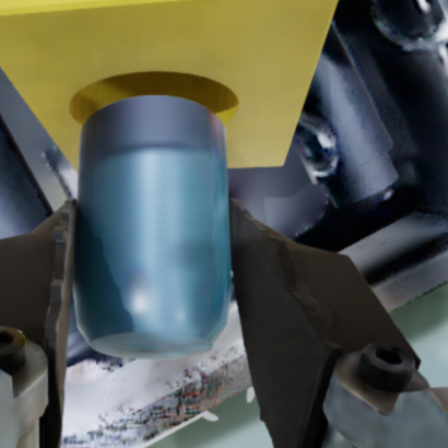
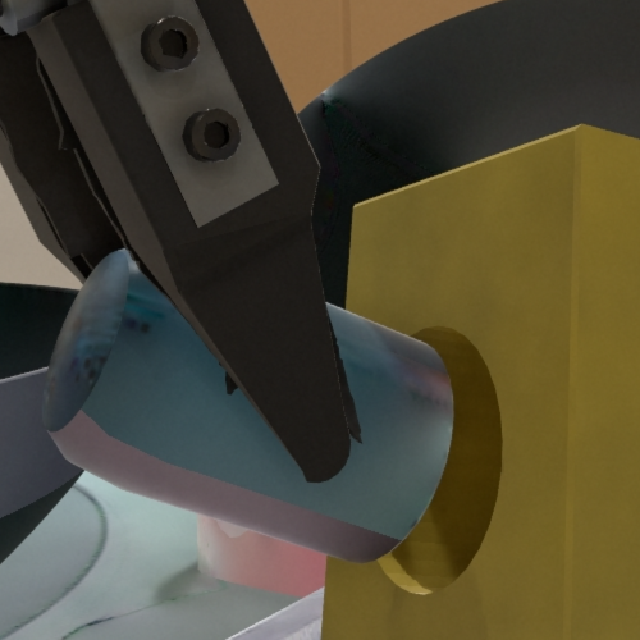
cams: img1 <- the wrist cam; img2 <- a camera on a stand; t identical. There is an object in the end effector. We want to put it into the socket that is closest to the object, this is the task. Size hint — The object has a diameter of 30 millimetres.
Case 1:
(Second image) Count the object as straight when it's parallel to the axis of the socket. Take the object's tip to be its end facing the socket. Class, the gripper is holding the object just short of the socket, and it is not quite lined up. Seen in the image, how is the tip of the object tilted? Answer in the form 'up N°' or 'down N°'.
down 11°
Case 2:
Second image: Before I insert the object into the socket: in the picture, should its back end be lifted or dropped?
Dropped
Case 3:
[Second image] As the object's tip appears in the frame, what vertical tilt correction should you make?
Tip tilted up
